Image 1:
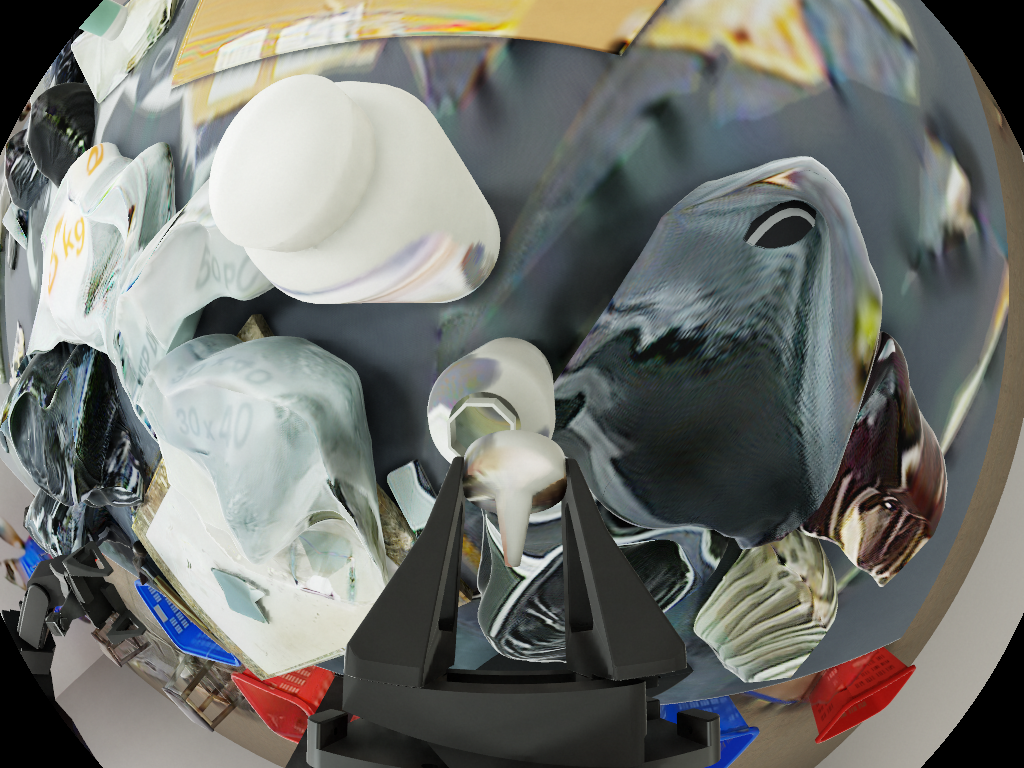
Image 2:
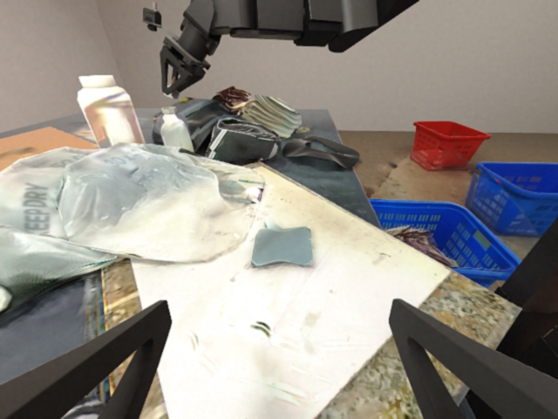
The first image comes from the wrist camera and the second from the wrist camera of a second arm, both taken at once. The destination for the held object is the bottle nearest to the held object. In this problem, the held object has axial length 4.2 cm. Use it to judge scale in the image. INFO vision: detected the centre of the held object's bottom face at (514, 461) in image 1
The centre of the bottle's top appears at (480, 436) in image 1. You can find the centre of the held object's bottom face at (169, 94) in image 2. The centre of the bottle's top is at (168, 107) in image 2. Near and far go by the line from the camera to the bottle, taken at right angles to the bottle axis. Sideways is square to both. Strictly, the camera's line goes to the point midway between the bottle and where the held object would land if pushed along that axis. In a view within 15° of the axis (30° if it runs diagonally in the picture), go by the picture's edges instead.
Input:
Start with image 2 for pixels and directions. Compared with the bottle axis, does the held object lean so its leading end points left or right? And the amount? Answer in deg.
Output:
left, 28.6 degrees
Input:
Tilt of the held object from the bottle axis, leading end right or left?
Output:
left
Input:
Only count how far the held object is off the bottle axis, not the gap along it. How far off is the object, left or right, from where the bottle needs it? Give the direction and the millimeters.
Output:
8 mm right
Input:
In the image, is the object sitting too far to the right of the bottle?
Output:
Yes
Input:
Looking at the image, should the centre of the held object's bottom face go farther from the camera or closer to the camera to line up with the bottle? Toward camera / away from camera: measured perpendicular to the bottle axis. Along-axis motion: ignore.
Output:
closer
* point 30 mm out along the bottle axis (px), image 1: (466, 463)
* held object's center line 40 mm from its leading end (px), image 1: (512, 562)
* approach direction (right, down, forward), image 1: [0.09, -0.20, 0.98]
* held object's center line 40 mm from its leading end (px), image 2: (174, 77)
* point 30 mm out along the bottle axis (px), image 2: (165, 93)
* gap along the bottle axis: 25 mm
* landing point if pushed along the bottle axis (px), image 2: (172, 106)
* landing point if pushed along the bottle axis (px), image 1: (519, 438)
